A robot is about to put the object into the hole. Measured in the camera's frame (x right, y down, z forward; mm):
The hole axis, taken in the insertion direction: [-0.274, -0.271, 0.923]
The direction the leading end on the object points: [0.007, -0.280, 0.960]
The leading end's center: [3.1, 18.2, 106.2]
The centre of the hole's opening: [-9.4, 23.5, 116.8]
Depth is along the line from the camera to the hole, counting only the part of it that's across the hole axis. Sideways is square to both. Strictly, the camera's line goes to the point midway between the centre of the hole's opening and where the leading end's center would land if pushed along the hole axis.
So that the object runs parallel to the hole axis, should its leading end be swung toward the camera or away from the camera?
toward

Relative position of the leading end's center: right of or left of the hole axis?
right

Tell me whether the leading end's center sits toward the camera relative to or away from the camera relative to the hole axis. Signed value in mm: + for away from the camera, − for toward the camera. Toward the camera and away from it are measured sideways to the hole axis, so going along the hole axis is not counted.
-3.1

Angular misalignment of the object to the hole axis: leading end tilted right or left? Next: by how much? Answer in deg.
right, 15 deg
